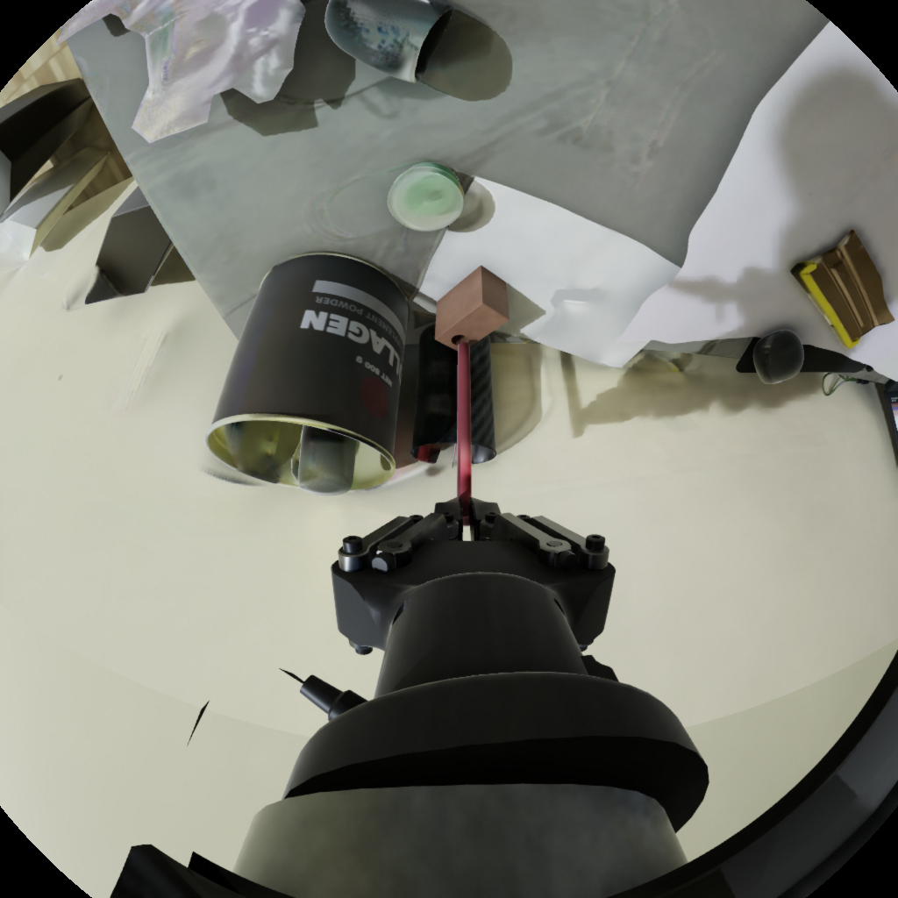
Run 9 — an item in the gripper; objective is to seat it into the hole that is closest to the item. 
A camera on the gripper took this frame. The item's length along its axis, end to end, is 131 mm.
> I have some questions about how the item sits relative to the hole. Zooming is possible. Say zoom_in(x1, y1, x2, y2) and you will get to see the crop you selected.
zoom_in(400, 310, 500, 410)
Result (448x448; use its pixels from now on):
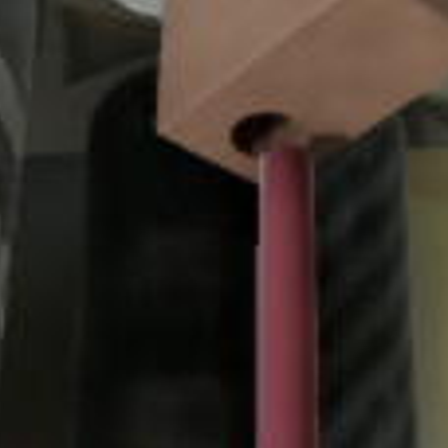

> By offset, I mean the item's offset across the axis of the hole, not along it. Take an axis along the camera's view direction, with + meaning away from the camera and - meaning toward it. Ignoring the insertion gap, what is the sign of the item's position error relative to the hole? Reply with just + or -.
-

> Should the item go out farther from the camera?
Yes

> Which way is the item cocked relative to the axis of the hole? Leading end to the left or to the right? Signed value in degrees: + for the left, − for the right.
1
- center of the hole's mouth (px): [269, 136]
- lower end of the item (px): [286, 157]
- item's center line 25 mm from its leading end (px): [287, 281]
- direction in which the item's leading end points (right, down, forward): [0.01, -0.91, 0.41]
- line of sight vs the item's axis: 51°
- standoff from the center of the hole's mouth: 6.7 mm
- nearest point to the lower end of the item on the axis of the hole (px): [268, 168]
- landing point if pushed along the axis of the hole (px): [286, 125]
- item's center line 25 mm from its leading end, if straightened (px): [285, 283]
